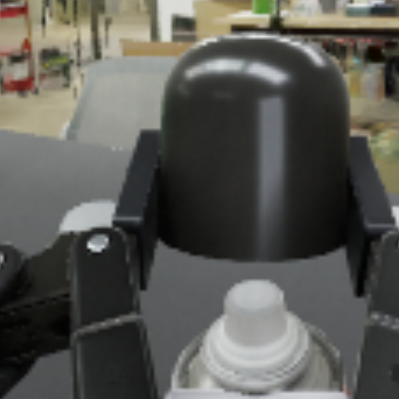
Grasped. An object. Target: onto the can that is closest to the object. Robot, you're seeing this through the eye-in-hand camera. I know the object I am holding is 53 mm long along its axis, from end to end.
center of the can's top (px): [253, 295]
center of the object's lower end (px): [252, 229]
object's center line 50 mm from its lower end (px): [257, 47]
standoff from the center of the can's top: 22.4 mm
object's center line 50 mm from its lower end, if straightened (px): [242, 49]
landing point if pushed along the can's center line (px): [256, 305]
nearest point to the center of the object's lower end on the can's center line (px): [249, 221]

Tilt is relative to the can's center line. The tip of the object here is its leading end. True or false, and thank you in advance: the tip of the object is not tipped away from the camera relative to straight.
True

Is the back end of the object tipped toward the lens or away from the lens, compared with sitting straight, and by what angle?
Away from the lens, 13°

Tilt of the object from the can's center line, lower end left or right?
left

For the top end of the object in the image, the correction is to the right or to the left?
left
